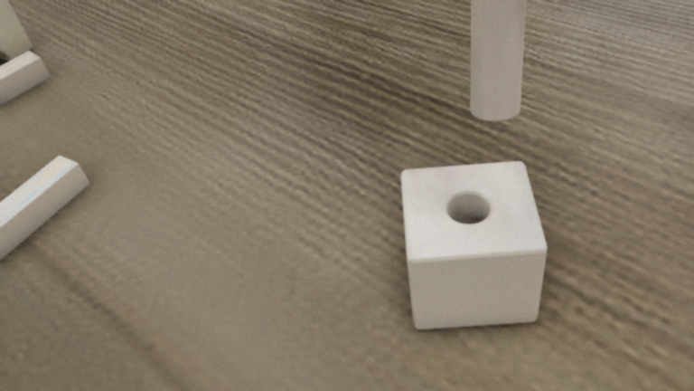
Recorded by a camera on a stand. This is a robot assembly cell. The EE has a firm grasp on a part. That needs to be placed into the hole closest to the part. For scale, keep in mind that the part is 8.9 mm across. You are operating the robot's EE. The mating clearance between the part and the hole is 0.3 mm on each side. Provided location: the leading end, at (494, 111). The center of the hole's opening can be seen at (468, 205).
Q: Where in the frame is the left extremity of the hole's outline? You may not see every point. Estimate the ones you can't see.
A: (445, 205)

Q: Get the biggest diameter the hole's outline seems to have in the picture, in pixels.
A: 45 px

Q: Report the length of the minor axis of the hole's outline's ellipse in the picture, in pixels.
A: 32 px

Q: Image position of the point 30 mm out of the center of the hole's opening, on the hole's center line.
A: (468, 100)

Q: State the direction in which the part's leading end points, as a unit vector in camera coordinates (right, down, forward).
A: [0.10, 0.83, 0.55]

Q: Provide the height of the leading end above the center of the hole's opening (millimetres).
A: 33 mm

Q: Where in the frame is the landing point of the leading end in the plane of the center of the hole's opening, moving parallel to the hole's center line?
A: (490, 231)

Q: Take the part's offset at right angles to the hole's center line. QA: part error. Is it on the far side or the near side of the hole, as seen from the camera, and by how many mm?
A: Near side, 8 mm

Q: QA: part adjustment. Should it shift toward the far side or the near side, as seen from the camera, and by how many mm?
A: Far side, 8 mm

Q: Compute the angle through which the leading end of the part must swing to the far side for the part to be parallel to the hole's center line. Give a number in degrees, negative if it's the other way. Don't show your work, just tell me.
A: 11

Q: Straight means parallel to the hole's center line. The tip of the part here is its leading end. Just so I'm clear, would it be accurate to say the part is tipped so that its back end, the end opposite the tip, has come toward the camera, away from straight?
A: No

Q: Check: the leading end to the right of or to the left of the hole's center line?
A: Right
